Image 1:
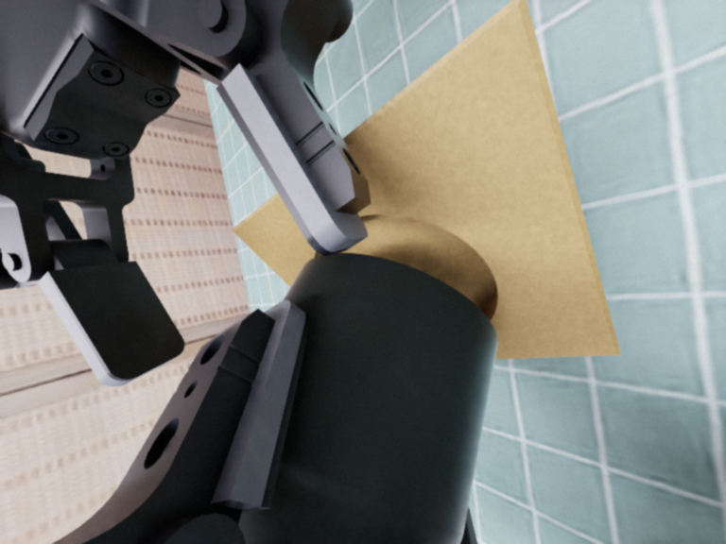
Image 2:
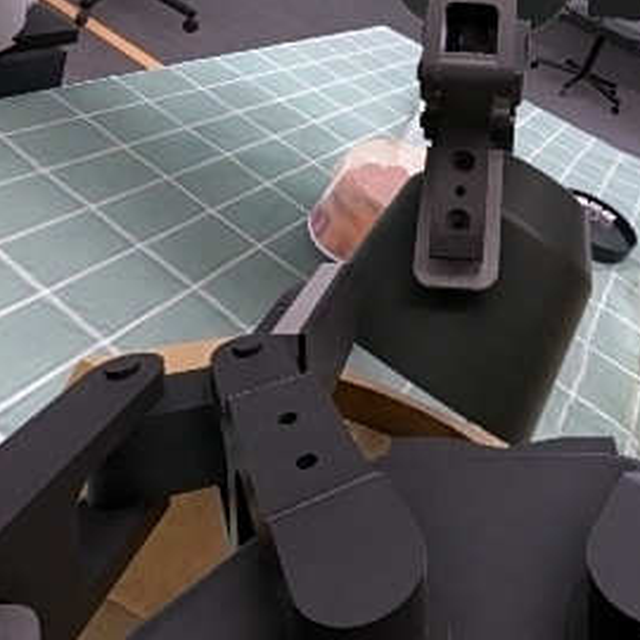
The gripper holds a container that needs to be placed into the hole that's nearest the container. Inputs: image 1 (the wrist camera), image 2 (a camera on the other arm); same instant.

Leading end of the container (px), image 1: (386, 321)
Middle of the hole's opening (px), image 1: (395, 294)
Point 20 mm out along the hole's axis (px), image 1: (383, 332)
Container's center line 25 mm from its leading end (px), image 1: (362, 385)
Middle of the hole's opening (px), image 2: (397, 429)
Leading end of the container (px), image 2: (416, 375)
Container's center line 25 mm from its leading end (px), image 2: (459, 300)
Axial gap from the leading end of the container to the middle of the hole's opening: 15.2 mm
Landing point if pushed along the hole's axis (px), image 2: (395, 428)
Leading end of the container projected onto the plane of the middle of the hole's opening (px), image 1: (396, 293)
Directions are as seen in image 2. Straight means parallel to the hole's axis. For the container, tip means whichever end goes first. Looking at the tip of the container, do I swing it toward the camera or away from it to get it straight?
Away
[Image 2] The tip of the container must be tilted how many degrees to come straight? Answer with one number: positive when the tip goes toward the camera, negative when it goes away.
-5°
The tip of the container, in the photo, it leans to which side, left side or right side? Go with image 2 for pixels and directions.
left
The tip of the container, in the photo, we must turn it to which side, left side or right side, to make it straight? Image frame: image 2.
right
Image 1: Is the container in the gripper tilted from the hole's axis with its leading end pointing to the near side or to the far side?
Near side
